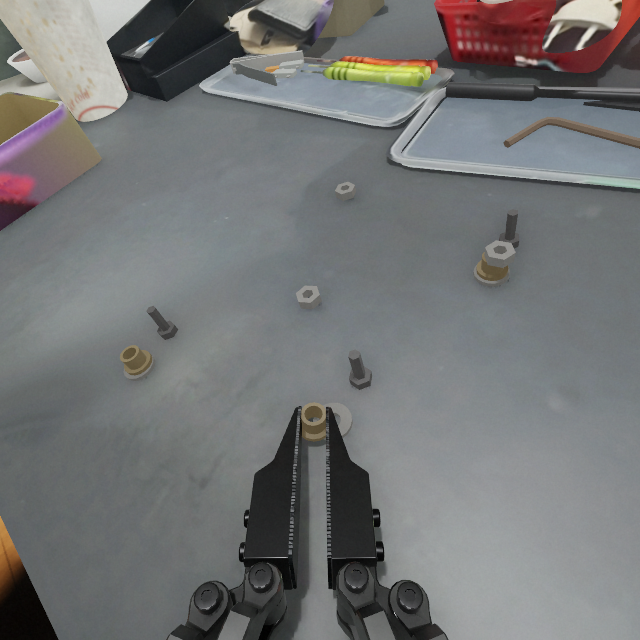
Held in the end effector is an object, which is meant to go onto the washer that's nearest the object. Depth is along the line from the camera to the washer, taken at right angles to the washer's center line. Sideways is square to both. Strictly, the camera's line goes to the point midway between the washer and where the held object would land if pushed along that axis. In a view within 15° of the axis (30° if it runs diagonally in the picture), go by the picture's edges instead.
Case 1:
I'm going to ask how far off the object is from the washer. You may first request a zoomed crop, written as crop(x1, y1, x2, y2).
crop(240, 380, 360, 500)
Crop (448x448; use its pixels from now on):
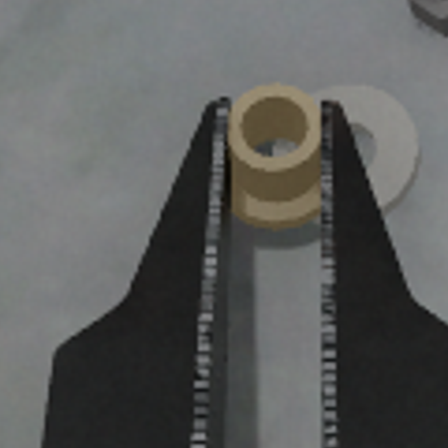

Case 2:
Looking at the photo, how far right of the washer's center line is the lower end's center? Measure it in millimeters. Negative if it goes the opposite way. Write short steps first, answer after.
Lower end at x=278, y=168, washer at x=344, y=150
Gap along the axis ≈ 2.0 mm
Pushed straight on, it lands at x=282, y=176
Its miss has a component of 67.1 px left
Scale that way ≈ 9.39 px/mm
Offset = 67.1 / 9.39 = 7.1 mm
Answer: -7.1

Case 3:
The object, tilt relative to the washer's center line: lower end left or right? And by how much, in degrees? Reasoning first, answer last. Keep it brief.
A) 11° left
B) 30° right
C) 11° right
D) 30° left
Lower end at x=278, y=168
10 mm back along its center line: x=274, y=121
If it were straight, that would be at x=255, y=124
The difference has a component of 18.4 px right
At about 9.93 px/mm, that's 18.4 / 9.93 = 1.9 mm
Its tail end leans asin(1.9 / 10) = 11° that way, so its lower end points left
Answer: A
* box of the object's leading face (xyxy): [213, 110, 342, 228]
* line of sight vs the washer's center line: 29°
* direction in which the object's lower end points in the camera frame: [0.03, 0.66, 0.75]
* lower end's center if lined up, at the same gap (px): x=340, y=142
